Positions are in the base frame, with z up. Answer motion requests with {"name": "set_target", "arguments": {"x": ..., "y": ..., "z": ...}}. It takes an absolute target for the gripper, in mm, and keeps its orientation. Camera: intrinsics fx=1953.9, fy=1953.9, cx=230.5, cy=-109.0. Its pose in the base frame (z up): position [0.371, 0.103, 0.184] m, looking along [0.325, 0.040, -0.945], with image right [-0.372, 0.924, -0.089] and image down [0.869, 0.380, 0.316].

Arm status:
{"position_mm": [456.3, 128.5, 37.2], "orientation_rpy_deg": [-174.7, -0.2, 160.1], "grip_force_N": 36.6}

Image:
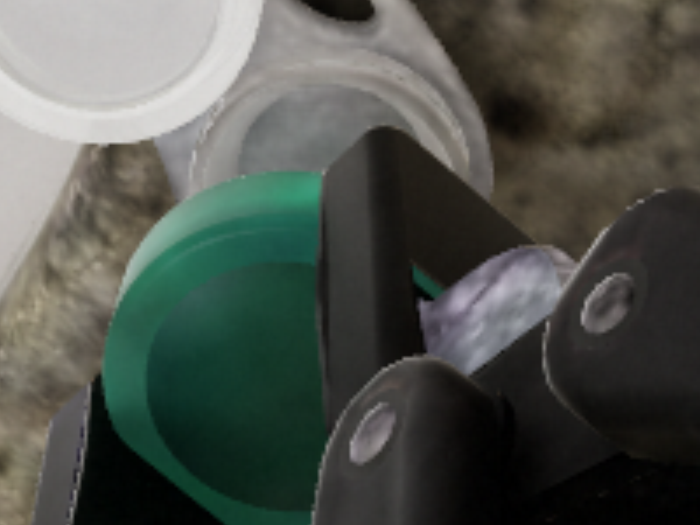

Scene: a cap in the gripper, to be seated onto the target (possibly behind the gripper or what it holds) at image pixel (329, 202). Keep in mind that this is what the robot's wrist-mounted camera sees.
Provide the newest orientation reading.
[-174.7, -0.2, 160.1]
